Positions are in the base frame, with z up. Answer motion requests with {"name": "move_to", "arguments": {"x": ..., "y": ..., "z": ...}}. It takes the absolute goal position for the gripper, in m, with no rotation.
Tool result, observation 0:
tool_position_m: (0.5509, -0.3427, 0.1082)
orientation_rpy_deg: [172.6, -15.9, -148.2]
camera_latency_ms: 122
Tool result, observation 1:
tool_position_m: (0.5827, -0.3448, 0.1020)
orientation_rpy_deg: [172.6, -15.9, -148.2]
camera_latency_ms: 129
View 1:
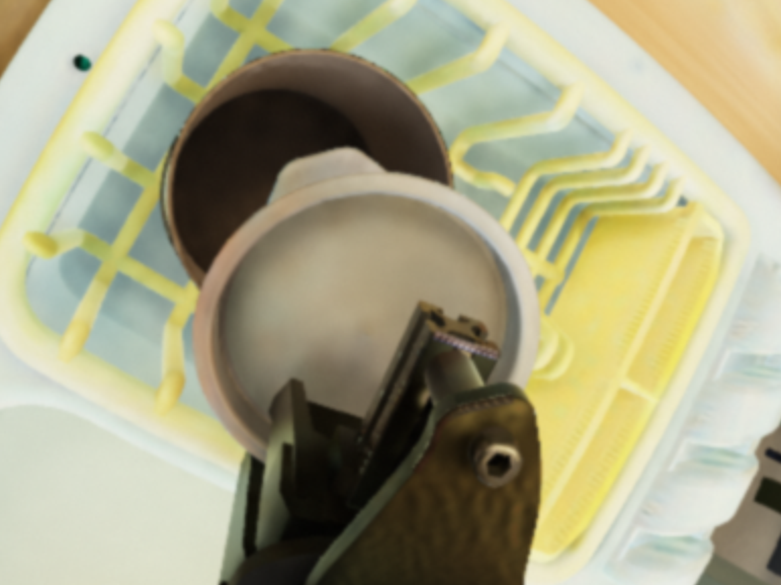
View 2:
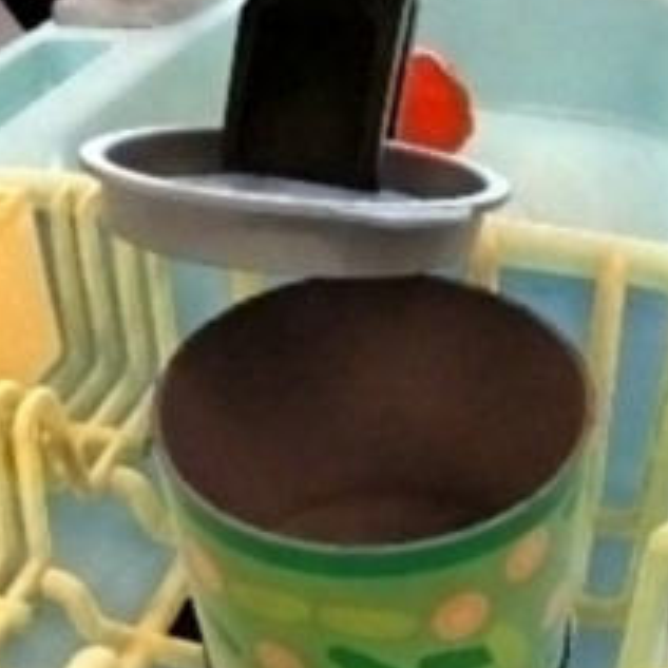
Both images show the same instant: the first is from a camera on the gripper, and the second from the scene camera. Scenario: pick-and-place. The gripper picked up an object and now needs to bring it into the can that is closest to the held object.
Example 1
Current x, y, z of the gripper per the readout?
(0.5827, -0.3448, 0.1020)
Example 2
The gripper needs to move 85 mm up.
{"name": "move_to", "arguments": {"x": 0.5827, "y": -0.3448, "z": 0.1870}}
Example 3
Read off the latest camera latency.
129 ms
